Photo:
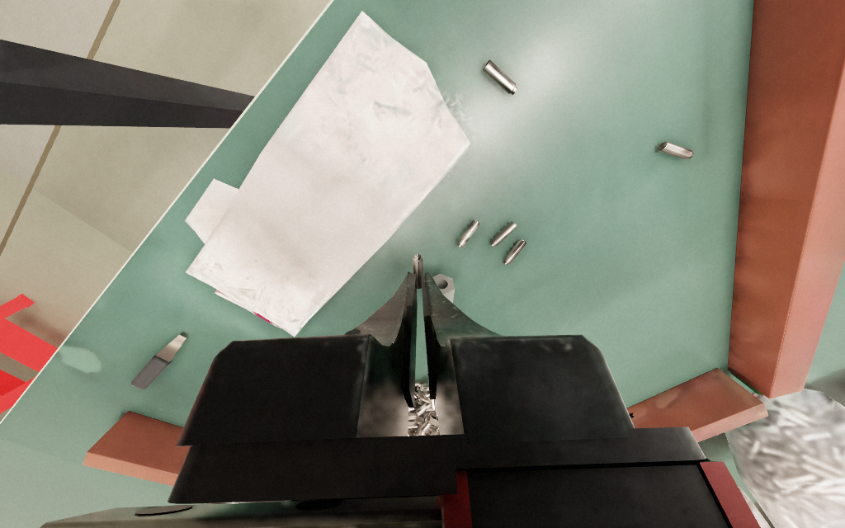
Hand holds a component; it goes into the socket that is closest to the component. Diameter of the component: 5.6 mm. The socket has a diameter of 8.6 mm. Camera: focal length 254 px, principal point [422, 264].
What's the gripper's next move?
Tilt the component's rear end 2° right and 14° towards the camera, pivoting on its leading end. Move the component 14 mm right and 12 mm away from the camera. Then slide it straight in.
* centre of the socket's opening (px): [441, 283]
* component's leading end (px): [418, 286]
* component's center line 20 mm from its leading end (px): [417, 256]
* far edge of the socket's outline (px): [441, 279]
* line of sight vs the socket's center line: 41°
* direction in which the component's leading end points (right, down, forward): [0.02, 0.86, 0.50]
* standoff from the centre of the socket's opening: 11 mm
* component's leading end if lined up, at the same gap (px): [442, 272]
